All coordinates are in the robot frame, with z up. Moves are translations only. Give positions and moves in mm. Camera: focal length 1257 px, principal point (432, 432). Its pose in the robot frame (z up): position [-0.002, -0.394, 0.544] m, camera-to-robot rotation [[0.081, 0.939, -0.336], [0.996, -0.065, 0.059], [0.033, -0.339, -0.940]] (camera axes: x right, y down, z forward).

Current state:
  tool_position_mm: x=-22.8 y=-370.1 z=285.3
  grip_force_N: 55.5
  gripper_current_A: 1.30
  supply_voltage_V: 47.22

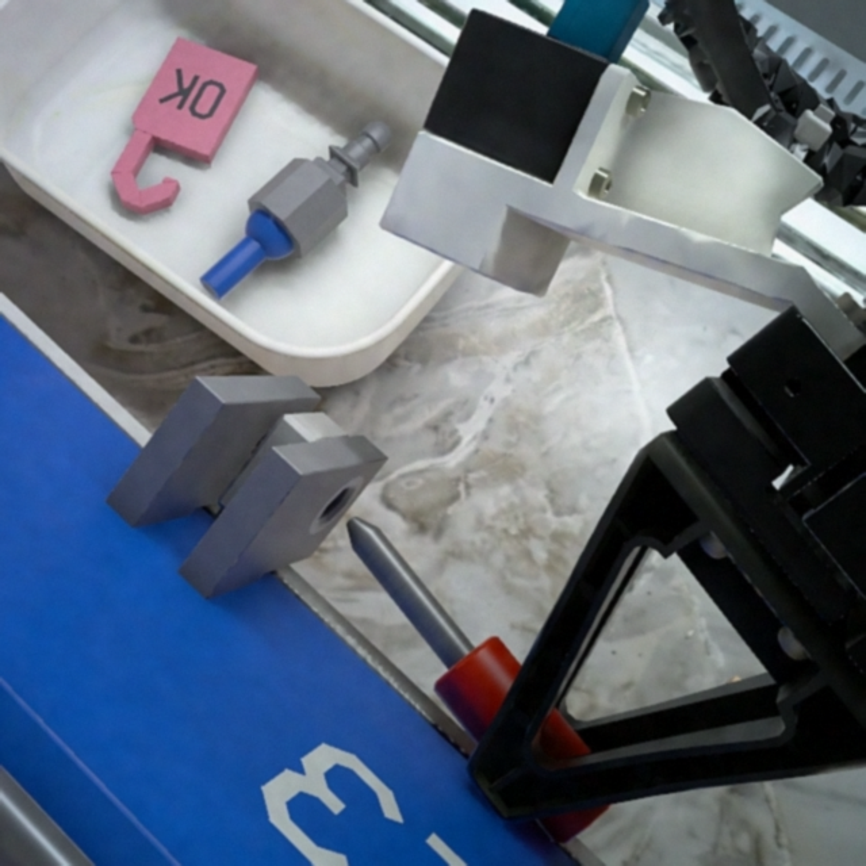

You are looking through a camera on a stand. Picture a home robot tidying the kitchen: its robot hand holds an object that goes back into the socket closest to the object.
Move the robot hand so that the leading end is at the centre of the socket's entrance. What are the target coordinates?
x=-26.4 y=-372.9 z=284.3
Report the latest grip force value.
55.5 N
